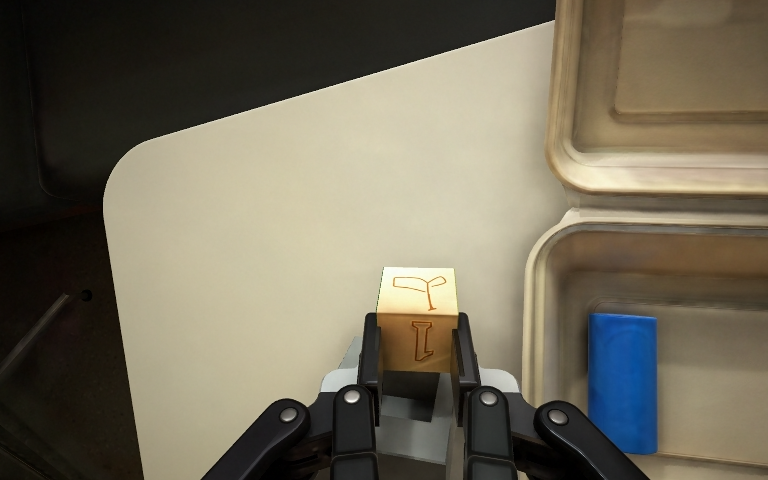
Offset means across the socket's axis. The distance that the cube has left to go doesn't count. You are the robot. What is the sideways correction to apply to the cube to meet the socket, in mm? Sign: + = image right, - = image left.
-7.5 mm
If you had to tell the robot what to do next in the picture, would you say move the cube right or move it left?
I'd say move it left.
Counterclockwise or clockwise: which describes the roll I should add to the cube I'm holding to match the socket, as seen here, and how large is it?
Clockwise, 8°.
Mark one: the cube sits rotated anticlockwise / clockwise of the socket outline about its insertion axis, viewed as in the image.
anticlockwise
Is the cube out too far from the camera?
Yes
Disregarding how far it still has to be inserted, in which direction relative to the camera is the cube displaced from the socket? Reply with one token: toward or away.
away
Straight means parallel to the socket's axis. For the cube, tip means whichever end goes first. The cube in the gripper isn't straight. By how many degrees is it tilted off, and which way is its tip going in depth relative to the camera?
8°, tip away from the camera
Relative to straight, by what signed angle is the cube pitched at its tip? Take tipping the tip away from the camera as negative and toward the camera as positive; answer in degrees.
-8°
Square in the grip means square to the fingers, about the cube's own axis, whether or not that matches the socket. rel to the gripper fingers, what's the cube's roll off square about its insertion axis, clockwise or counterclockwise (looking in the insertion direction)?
clockwise
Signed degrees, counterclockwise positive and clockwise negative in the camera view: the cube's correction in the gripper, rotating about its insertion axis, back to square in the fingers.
3°
